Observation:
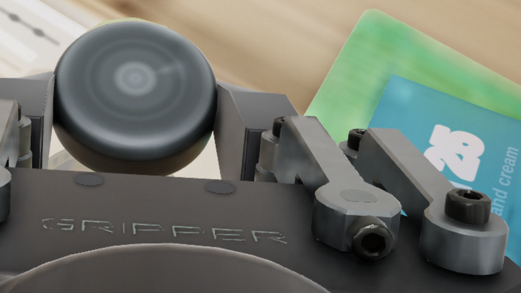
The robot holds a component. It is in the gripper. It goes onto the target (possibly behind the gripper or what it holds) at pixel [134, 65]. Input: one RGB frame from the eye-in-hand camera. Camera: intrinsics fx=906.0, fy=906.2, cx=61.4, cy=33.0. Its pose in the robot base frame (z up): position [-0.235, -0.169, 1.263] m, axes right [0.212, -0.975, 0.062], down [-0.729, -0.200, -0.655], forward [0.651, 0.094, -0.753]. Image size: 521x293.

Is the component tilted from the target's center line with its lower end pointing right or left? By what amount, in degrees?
3° right

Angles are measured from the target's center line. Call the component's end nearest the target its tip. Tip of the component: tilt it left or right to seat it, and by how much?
Left by 3°

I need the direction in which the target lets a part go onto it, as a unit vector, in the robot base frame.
[0.00, 0.00, -1.00]

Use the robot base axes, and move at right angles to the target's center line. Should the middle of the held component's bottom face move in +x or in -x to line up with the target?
+x

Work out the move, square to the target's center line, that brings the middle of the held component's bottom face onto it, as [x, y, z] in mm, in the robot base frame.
[21.8, 1.8, 0.0]

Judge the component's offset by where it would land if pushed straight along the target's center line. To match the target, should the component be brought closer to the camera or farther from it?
Farther

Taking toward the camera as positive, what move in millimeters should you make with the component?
-22 mm

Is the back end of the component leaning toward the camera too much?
Yes

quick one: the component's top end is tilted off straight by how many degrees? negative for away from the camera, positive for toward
+3°

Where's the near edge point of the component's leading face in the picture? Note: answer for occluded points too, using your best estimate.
(118, 180)

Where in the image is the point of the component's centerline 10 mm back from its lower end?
(134, 86)

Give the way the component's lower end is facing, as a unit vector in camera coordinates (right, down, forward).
[0.00, 0.63, 0.78]

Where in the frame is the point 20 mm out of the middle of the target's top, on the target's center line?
(144, 16)

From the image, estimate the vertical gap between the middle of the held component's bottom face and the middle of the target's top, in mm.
9

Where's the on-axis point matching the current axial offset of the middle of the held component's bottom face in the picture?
(138, 44)

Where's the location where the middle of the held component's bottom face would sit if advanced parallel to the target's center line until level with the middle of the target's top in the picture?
(127, 130)
